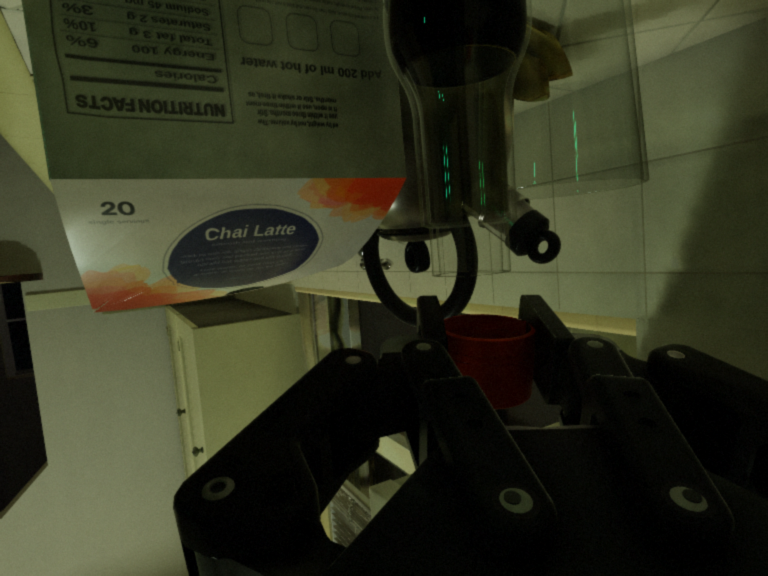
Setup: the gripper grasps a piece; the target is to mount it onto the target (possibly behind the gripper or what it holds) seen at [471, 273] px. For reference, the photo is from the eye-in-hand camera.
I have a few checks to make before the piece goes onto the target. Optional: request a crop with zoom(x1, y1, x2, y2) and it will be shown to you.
zoom(370, 190, 580, 400)
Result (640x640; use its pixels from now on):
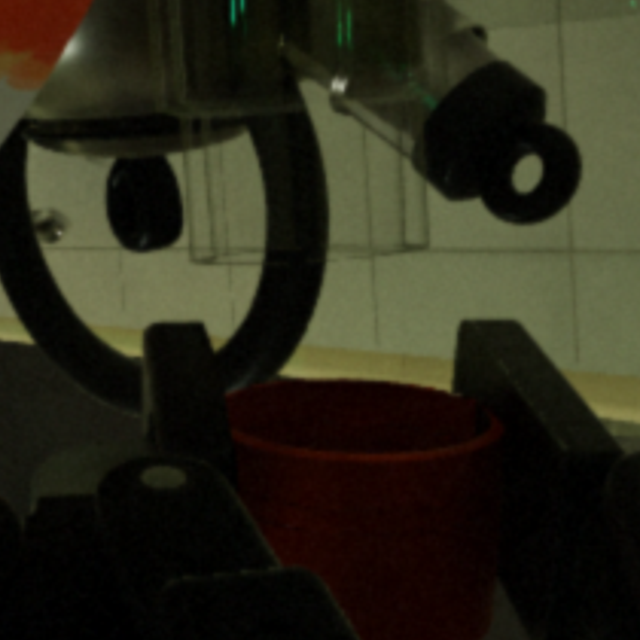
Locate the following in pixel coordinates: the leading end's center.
[351, 413]
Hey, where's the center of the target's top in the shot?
[308, 253]
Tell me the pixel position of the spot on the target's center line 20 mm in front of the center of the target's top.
[319, 431]
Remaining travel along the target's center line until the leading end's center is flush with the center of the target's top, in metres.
0.0173 m
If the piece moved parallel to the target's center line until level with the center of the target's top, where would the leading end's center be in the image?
[342, 254]
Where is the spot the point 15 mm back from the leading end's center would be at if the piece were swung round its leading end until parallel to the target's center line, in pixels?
[359, 549]
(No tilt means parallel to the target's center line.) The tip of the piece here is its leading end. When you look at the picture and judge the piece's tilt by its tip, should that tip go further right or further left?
The tip should go further left.
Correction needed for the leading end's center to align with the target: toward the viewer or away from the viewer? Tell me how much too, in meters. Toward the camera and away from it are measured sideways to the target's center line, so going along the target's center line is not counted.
Unclear from this view: somewhere between 0.0030 m toward and 0.0170 m away. I'd look again from closer, or from another side.
